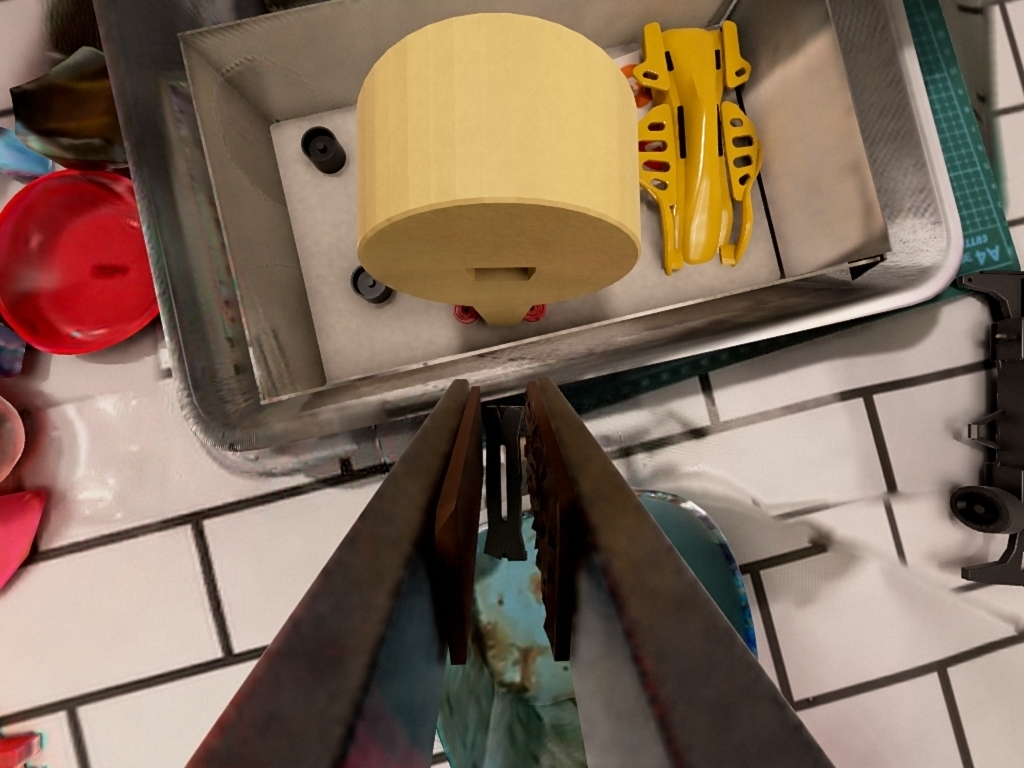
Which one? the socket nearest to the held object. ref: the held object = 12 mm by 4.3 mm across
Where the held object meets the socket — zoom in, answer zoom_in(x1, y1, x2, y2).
zoom_in(350, 210, 730, 590)
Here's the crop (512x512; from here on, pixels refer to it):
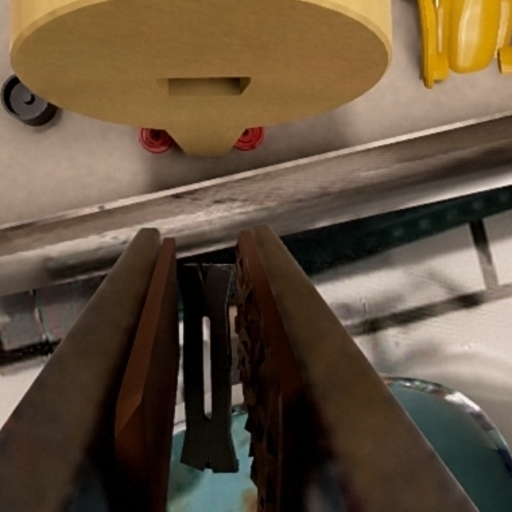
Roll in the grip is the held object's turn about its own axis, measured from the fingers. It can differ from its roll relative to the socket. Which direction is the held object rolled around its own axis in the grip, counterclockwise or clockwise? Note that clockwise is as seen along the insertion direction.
Counterclockwise
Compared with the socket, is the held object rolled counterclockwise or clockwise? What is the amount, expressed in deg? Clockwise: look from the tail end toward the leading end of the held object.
Counterclockwise, 21 degrees
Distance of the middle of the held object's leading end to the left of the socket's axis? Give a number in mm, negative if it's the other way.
-0.1
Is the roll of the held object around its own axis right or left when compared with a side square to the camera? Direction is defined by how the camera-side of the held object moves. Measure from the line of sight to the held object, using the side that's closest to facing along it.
Left
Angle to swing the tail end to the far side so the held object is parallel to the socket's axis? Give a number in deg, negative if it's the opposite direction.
-1
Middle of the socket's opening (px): [203, 87]
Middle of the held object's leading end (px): [207, 263]
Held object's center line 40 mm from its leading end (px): [211, 468]
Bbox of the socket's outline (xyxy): [155, 76, 250, 96]
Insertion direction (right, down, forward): [-0.02, -1.00, 0.02]
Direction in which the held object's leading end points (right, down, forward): [-0.02, -1.00, 0.00]
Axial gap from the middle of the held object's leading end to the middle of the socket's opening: 34.6 mm
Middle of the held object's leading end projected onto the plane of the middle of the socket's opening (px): [204, 87]
